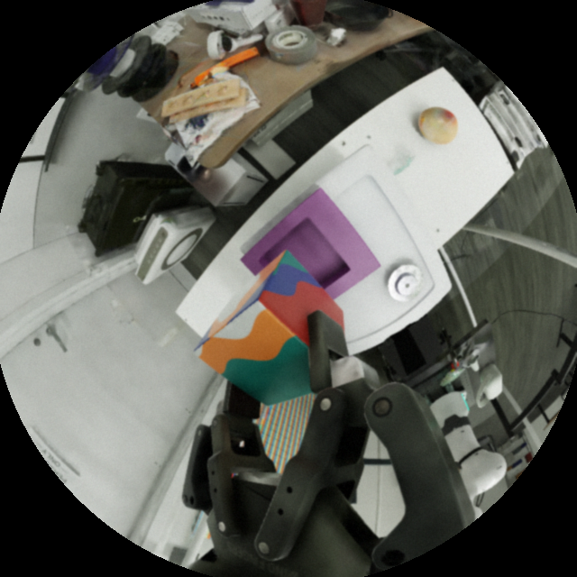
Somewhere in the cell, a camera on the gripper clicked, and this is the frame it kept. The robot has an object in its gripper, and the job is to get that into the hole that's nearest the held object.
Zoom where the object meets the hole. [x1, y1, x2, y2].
[180, 170, 450, 440]
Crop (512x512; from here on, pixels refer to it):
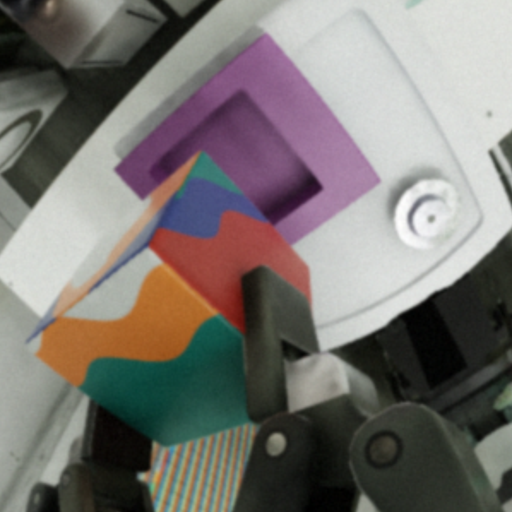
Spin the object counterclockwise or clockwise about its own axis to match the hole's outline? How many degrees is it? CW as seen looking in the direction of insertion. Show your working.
Across its leading end, its midline runs from (143, 198) to (250, 303)
Matched to the hole, that would run from (144, 198) to (249, 303)
So it's rolled about 1° counterclockwise
So: 1° clockwise
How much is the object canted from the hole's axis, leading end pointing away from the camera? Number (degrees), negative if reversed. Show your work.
If it were straight, the object would be seen about 30° from end-on
It's seen about 36° from end-on
Its tail end leans 36 - 30 = 6° farther from the camera, so its leading end points closer to the camera
So: -6
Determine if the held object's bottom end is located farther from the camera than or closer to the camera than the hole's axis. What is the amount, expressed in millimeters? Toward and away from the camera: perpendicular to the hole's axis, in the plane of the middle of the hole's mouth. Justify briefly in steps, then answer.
Leading end at (199, 254), hole at (234, 178)
Gap along the axis ≈ 58.1 mm
Pushed straight in, it lands at (219, 198)
Its miss has a component of 23.3 px farther from the camera
Scale that way ≈ 1.92 px/mm
Offset = 23.3 / 1.92 = 12.1 mm
So: 12.1 mm farther
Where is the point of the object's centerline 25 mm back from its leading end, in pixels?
(184, 299)
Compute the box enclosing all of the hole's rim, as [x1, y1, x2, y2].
[145, 87, 324, 258]
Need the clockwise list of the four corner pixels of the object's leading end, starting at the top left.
(97, 241), (202, 147), (311, 267), (198, 332)
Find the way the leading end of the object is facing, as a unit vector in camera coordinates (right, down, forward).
[0.17, -0.49, 0.86]
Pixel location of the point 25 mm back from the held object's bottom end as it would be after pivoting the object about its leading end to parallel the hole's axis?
(186, 293)
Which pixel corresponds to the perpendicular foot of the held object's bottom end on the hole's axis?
(220, 229)
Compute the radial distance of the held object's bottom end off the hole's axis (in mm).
12.8
